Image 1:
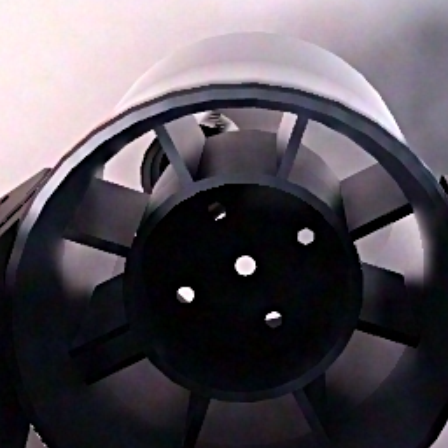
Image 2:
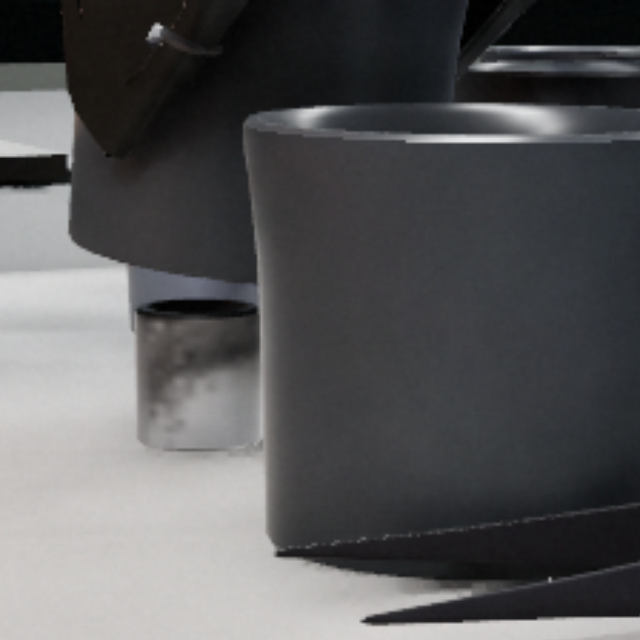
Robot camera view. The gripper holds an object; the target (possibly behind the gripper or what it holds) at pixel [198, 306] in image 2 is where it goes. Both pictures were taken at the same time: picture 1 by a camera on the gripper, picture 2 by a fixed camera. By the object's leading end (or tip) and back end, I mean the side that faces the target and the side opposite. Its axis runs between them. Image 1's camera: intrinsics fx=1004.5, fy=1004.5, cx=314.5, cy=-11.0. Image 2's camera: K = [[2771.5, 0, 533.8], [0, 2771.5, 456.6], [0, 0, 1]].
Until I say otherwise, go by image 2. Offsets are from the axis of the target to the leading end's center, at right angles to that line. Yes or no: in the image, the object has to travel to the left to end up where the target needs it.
Yes
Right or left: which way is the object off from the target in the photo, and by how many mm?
Right, 8 mm
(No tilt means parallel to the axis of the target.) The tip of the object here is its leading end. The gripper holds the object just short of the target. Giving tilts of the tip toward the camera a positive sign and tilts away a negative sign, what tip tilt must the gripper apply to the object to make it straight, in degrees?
+4°
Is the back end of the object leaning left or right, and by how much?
Right, 5°
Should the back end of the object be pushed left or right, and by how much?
Left, 5°
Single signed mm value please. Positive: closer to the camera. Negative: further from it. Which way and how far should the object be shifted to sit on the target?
8
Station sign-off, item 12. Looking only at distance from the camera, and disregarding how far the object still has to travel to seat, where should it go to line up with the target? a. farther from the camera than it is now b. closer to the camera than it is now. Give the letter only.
b
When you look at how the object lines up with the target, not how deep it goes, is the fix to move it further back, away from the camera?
No
